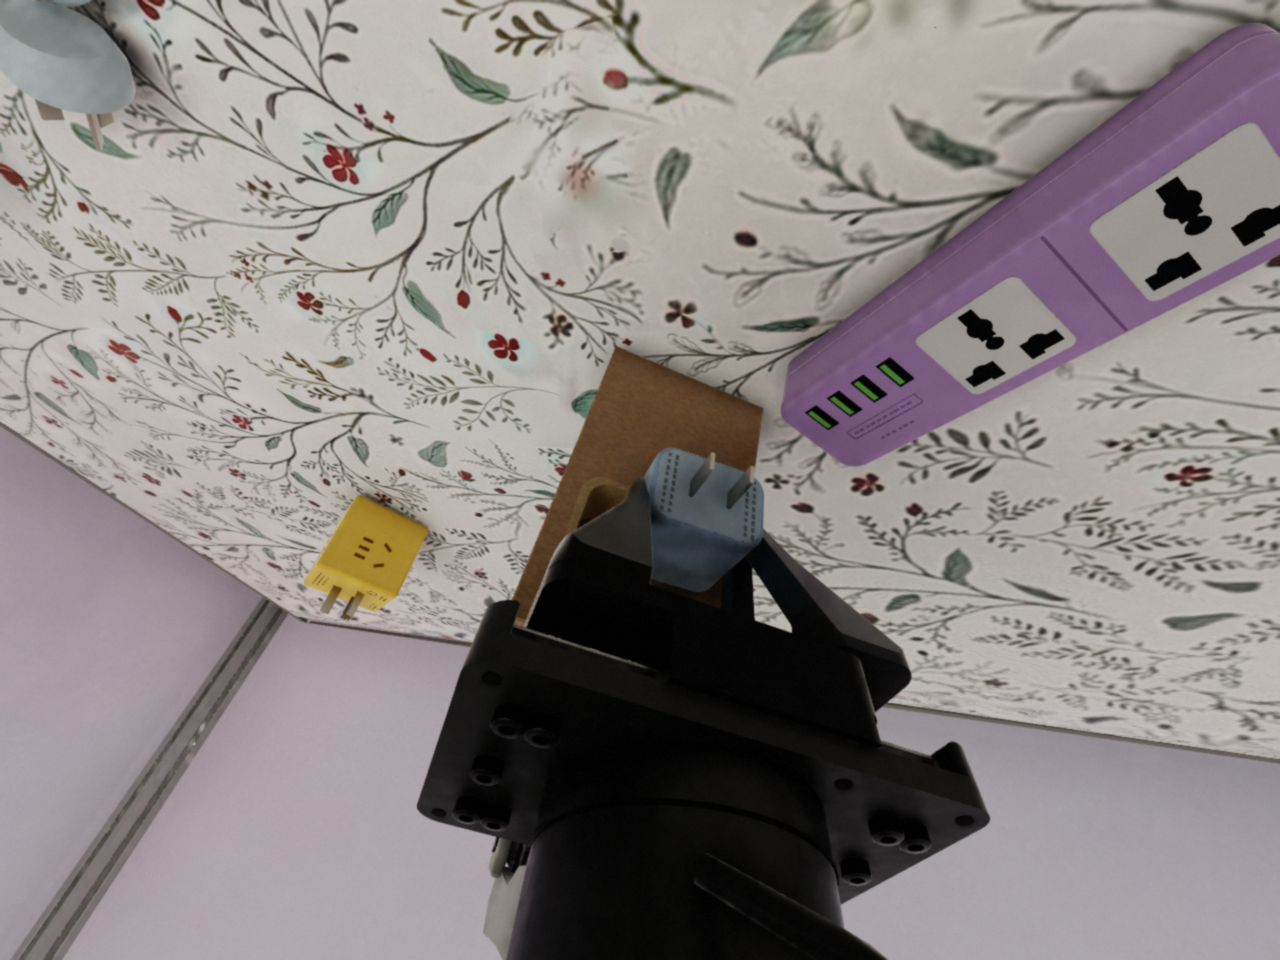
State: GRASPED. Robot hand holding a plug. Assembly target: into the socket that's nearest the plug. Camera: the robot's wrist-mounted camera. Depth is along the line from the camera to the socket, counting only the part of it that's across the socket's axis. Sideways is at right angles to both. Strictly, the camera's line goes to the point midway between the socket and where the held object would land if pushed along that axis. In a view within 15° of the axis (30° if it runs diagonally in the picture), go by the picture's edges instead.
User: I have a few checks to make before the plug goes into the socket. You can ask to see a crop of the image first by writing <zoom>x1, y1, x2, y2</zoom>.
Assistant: <zoom>500, 390, 770, 660</zoom>
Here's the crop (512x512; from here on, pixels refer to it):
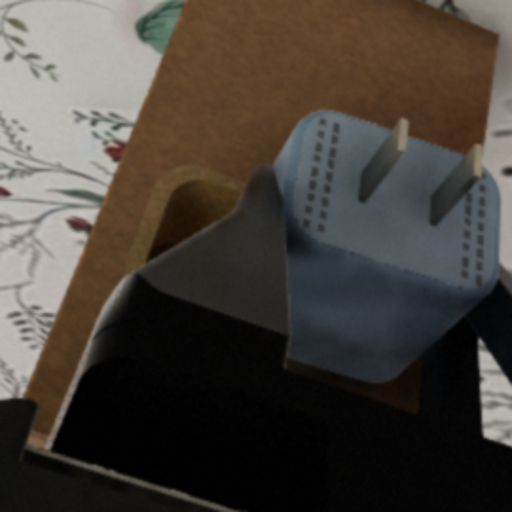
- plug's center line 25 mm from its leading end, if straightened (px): (364, 239)
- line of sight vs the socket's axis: 33°
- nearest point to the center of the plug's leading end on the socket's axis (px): (252, 263)
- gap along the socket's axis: 0.4 mm
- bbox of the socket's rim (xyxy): [134, 168, 357, 366]
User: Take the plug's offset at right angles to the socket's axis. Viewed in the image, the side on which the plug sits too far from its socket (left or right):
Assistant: Right
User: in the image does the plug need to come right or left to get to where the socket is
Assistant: left
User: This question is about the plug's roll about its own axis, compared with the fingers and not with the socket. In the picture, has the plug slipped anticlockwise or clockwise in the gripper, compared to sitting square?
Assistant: anticlockwise
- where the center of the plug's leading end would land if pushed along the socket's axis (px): (315, 300)
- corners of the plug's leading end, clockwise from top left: (235, 209), (411, 265), (400, 395), (208, 338)
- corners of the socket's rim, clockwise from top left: (179, 168), (357, 238), (329, 366), (134, 293)
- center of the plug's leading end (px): (315, 299)
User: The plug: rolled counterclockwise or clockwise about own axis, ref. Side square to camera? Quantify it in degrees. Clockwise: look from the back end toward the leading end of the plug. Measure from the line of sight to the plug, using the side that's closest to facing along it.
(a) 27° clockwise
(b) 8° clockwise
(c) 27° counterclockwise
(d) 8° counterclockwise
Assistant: c
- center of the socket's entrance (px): (252, 264)
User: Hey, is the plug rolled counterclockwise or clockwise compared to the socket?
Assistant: counterclockwise
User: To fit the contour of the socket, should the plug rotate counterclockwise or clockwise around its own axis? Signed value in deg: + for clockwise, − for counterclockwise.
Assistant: 5
